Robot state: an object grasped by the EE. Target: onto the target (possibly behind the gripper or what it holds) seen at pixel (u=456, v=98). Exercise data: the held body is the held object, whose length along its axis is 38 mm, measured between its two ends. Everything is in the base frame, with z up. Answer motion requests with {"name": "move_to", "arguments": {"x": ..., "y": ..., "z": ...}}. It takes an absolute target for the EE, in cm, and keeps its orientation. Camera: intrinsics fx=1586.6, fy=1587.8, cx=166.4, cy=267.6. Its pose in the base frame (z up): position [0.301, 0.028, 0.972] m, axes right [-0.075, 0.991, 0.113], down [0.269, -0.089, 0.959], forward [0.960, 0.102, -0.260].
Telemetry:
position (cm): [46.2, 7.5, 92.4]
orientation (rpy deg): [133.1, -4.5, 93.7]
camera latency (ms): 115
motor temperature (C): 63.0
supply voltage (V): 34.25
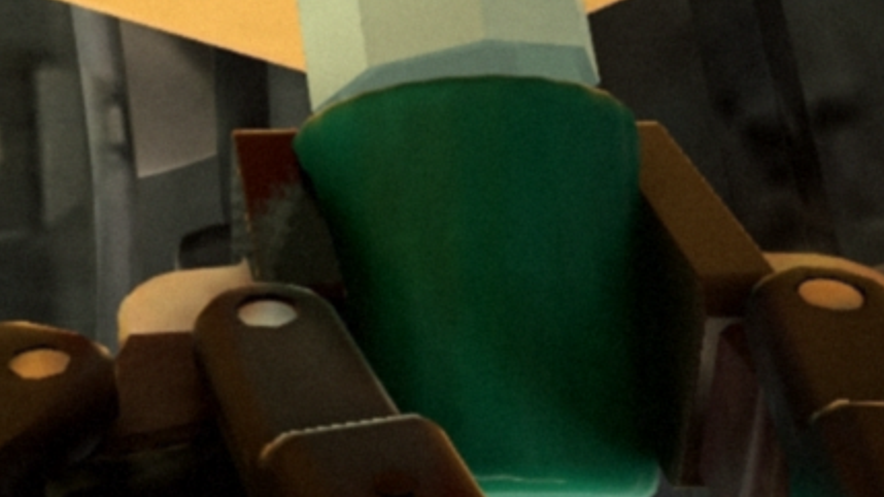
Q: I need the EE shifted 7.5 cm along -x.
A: {"name": "move_to", "arguments": {"x": 38.7, "y": 7.5, "z": 92.4}}
